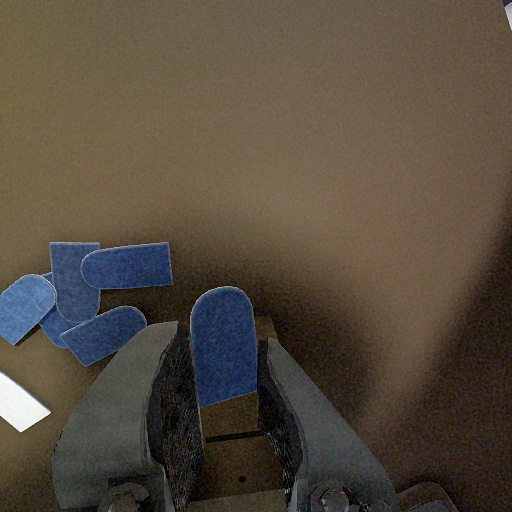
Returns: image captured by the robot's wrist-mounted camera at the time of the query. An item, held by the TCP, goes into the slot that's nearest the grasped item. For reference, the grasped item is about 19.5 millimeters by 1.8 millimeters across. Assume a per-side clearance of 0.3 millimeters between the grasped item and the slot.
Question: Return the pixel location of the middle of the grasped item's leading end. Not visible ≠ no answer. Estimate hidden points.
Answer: (228, 397)

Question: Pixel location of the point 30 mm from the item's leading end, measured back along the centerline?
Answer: (221, 310)

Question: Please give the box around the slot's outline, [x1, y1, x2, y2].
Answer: [204, 429, 268, 443]

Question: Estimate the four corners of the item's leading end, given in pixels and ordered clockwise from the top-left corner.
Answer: (196, 405), (257, 387), (259, 390), (197, 409)

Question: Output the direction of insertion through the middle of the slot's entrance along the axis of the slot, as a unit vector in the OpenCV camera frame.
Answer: [0.05, 0.92, 0.40]

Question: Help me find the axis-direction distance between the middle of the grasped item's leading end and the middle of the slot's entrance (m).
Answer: 0.0174 m

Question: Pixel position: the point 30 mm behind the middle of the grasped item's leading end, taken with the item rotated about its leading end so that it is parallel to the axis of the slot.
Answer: (221, 310)

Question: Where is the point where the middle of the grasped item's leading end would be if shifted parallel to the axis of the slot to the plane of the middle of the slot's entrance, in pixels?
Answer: (232, 442)

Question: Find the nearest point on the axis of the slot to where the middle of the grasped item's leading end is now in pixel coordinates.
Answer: (233, 392)

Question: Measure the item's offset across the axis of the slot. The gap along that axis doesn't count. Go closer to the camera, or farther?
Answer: Farther.

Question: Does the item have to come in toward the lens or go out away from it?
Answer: out

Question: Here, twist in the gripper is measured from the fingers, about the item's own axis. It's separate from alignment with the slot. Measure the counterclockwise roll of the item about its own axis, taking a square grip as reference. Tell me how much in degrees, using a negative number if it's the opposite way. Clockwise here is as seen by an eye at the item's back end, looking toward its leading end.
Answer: 16

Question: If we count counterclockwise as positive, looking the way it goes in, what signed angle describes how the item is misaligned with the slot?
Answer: 14°

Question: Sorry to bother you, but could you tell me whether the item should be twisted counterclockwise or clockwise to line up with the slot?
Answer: Clockwise

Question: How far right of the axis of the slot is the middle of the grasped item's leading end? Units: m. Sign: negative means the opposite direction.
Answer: -0.0015

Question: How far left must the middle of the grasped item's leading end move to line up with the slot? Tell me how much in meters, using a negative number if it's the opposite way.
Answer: -0.0015

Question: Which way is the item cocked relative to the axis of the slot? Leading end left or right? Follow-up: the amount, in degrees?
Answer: 0°
